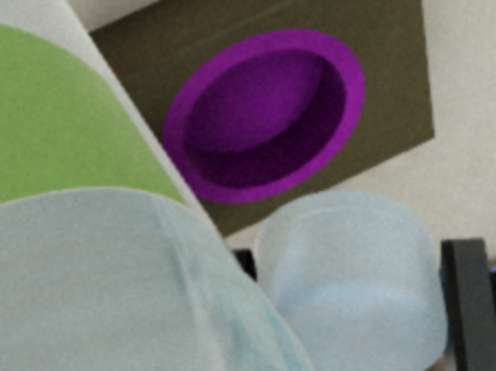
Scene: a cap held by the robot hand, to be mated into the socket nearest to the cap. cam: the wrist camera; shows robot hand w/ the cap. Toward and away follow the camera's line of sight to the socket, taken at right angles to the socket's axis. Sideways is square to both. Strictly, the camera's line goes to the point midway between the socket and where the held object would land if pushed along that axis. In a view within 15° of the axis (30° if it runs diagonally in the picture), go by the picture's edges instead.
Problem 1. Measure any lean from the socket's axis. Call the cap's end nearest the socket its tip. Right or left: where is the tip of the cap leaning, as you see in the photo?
right
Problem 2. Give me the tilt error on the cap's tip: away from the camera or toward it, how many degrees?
Away from the camera, 9.5°
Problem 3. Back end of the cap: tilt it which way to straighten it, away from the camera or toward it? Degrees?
Away from the camera, 9.5°
